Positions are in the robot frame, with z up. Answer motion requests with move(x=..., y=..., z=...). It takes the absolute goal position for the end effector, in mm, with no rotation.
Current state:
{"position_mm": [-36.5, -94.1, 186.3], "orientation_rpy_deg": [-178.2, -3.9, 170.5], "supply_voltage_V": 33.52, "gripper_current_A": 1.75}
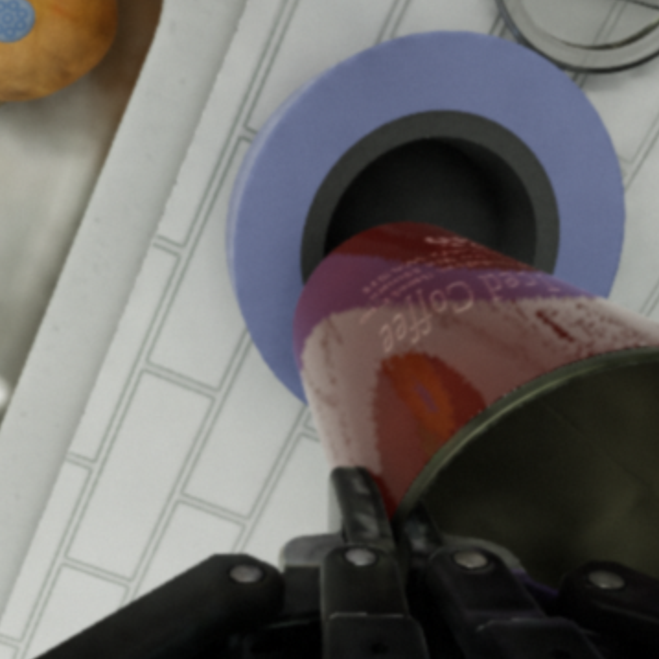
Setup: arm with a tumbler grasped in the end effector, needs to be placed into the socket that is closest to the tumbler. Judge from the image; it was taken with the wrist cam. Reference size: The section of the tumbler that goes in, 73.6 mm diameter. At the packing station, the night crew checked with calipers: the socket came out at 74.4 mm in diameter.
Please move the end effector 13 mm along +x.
move(x=-23.5, y=-94.1, z=186.3)
